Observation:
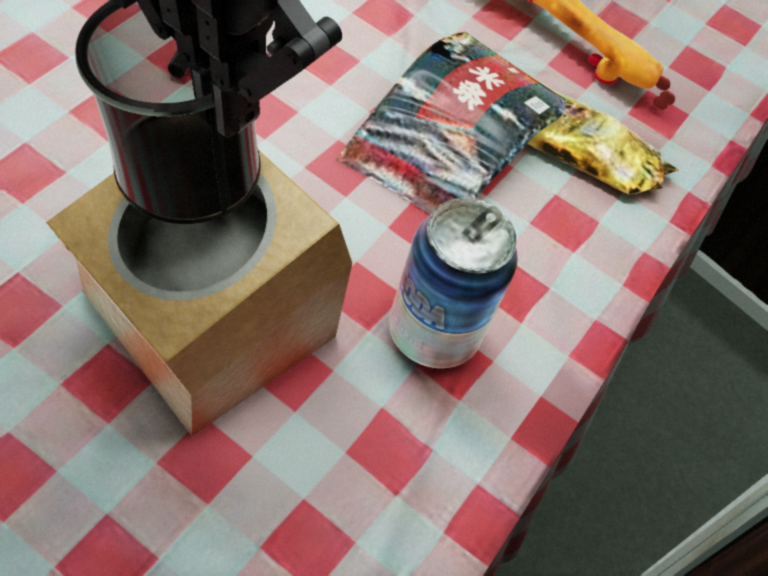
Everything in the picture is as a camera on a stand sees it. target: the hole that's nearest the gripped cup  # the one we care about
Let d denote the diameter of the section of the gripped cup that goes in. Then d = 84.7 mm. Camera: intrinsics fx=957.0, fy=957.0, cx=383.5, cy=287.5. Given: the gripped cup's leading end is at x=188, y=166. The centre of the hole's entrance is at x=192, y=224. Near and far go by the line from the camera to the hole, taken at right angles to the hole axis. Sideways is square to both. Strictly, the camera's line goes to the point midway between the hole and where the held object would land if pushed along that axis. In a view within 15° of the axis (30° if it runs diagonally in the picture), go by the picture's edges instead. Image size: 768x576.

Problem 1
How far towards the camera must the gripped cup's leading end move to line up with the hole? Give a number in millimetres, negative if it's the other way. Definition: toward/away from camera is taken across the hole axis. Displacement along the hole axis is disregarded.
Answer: 30.6

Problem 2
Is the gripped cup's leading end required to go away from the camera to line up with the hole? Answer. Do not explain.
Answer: No

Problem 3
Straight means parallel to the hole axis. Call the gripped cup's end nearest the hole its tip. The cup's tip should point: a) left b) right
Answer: b

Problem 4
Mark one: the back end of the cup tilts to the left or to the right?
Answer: right

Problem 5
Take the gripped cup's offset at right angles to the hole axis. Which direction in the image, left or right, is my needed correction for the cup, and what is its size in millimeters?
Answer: Left, 14.3 mm

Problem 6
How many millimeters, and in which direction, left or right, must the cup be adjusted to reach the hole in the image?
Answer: 14.3 mm, left
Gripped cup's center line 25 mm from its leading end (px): x=183, y=137
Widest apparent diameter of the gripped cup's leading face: 146 px
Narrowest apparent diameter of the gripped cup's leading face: 112 px
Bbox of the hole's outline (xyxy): [117, 162, 266, 291]
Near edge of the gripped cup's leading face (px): x=217, y=219
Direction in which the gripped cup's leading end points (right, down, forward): [-0.07, 0.53, 0.84]
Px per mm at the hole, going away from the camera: 1.4
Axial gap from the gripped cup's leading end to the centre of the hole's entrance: 10.9 mm
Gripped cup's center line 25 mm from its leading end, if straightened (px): x=174, y=139
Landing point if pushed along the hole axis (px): x=194, y=177
